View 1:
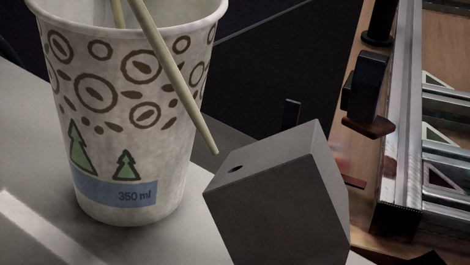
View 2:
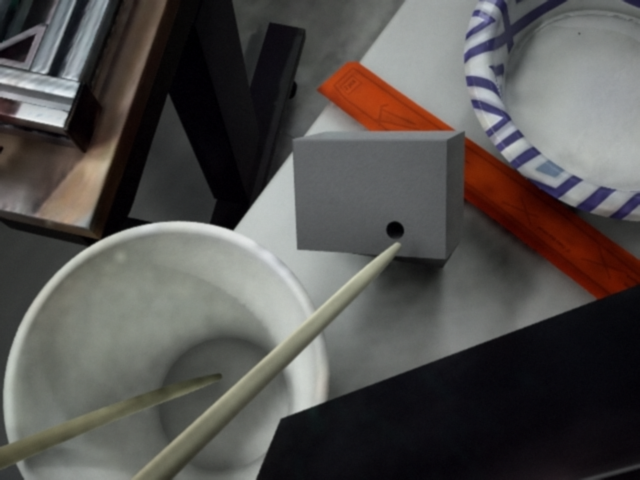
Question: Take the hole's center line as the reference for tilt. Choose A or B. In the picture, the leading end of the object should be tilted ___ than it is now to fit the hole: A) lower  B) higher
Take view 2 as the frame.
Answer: A
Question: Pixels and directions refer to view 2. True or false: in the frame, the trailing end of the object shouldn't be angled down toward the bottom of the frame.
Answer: True
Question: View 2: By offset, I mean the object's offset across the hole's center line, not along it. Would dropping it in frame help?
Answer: No
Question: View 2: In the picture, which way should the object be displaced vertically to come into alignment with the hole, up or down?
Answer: Up
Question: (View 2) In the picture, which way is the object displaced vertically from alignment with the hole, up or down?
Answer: Down
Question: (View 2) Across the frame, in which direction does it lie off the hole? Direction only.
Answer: right
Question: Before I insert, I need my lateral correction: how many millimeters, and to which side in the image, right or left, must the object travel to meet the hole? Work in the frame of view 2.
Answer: 3 mm, left
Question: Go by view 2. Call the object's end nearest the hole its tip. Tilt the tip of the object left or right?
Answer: Left
